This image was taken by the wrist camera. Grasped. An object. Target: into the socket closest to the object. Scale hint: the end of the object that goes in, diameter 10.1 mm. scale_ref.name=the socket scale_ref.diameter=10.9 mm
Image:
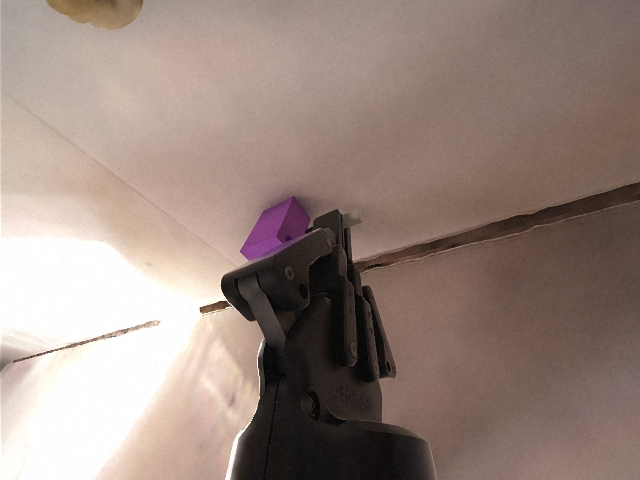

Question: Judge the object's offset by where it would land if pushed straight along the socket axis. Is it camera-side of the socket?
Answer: No.
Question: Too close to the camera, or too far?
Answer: Too far.
